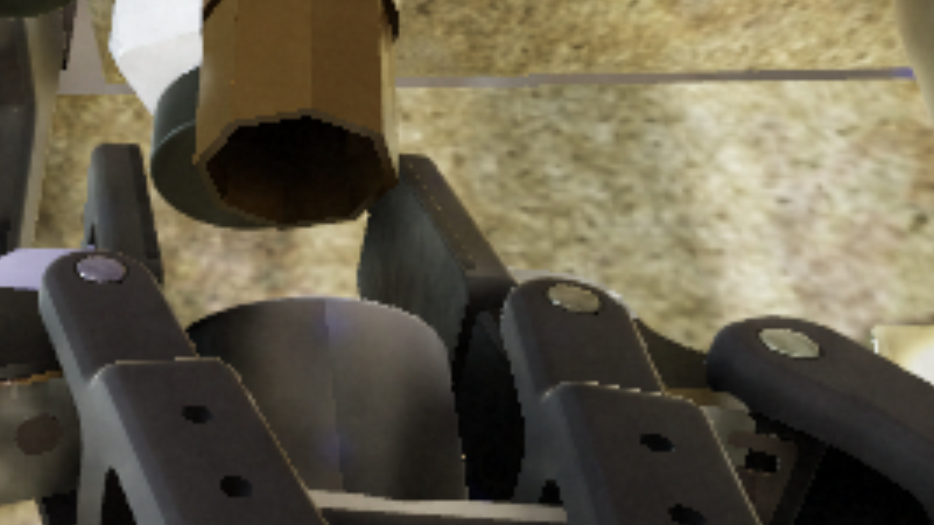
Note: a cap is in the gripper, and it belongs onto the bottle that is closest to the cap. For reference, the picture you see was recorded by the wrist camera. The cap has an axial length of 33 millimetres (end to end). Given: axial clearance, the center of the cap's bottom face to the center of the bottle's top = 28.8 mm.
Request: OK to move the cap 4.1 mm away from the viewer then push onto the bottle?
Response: No. Swing the cap's back end 5° to the left and 5° toward the viewer, pivoting on its leading end. Then make that move, and slide it straight on.
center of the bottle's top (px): [295, 173]
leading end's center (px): [299, 353]
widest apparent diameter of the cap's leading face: 284 px
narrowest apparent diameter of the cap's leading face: 118 px
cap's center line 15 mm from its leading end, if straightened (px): [297, 478]
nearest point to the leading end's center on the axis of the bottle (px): [292, 371]
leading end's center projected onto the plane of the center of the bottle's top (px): [301, 153]
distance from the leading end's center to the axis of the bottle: 4.2 mm
